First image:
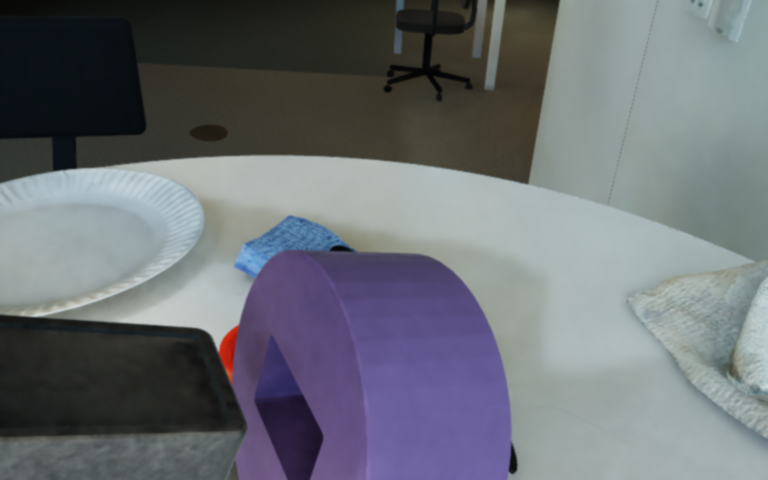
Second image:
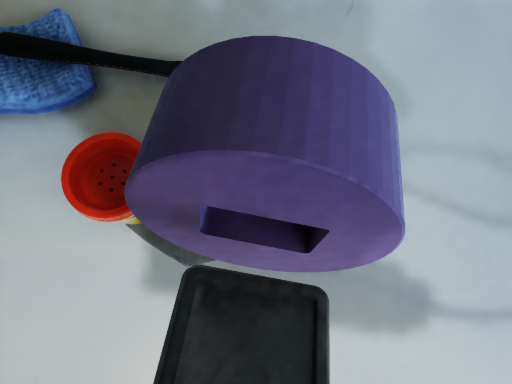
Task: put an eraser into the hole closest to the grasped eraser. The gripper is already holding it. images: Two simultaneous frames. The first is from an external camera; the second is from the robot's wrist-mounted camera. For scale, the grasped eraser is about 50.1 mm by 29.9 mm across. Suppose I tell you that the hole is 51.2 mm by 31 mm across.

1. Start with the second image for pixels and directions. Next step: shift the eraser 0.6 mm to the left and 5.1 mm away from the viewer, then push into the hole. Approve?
Not yet. Tilt the eraser's rear end 7° away from the viewer, pivoting on its leading end. Then make that move, and slide it straight in.

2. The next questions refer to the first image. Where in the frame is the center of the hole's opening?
[284, 415]

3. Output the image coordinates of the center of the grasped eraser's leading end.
[215, 412]

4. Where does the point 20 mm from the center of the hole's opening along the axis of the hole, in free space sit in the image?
[226, 422]

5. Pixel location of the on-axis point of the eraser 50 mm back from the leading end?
[39, 413]

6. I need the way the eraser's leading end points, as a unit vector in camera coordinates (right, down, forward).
[0.81, 0.14, 0.58]

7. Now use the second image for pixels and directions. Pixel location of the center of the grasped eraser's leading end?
[252, 288]

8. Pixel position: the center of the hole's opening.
[259, 231]

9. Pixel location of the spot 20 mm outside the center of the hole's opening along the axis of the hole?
[252, 278]

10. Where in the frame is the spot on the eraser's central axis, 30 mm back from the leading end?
[240, 378]

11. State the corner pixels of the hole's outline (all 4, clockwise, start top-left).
[199, 204], [330, 230], [308, 254], [200, 233]

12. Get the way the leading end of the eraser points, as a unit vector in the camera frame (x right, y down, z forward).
[0.13, -0.80, 0.59]

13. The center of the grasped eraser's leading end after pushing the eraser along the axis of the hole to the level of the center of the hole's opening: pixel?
[261, 227]

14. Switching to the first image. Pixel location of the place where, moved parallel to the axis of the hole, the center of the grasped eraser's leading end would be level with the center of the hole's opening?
[288, 404]

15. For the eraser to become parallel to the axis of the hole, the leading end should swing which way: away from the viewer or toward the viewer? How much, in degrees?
Toward, 5°

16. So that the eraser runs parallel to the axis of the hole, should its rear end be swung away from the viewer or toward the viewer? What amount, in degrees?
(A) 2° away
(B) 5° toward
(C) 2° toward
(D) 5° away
D

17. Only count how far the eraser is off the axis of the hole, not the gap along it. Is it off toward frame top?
Yes

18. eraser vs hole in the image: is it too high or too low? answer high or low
high
